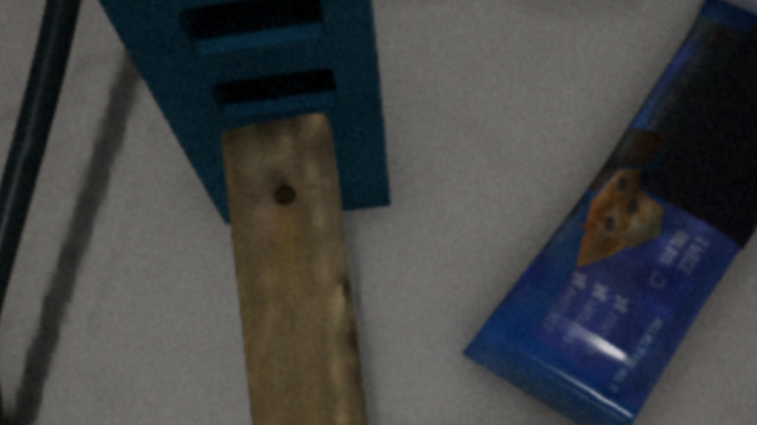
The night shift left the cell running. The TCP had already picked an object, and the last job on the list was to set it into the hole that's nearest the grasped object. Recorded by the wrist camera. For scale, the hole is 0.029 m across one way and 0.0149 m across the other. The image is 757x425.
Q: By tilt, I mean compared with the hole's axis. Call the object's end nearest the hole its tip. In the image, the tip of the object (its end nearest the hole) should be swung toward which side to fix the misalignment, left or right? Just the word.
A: right

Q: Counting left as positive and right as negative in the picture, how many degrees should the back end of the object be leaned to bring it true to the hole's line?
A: 3°

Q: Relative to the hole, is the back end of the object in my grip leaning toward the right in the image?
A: Yes

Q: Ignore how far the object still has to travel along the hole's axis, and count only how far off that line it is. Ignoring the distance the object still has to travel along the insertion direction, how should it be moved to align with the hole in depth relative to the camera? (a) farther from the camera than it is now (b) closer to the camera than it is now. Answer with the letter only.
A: a
